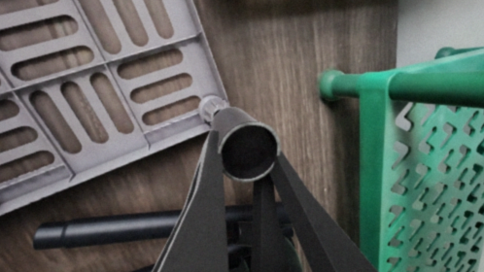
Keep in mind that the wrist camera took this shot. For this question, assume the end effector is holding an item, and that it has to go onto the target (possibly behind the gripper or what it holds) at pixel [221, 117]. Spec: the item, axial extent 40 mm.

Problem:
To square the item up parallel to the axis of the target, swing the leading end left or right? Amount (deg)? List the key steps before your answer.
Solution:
Leading end at (230, 124)
30 mm back along its center line: (244, 144)
If it were straight, that would be at (246, 138)
The difference has a component of 1.8 px left
At about 2.08 px/mm, that's 1.8 / 2.08 = 0.9 mm
Its tail end leans asin(0.9 / 30) = 2° that way, so its leading end points right
Answer: 2° left
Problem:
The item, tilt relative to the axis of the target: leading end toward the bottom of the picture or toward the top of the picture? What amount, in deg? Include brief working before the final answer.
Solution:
Leading end at (230, 124)
30 mm back along its center line: (244, 144)
If it were straight, that would be at (246, 138)
The difference has a component of 6.1 px toward the bottom of the picture
At about 2.08 px/mm, that's 6.1 / 2.08 = 2.9 mm
Its tail end leans asin(2.9 / 30) = 6° that way, so its leading end points toward the top of the picture
Answer: 6° up
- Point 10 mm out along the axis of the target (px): (224, 120)
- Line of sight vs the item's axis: 22°
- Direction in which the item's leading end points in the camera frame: [-0.29, -0.32, 0.90]
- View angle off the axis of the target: 15°
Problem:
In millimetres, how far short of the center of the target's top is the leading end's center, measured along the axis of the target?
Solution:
Unclear at this size: roughly 13 to 28 mm. A closer look would settle it.
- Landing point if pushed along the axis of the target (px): (221, 117)
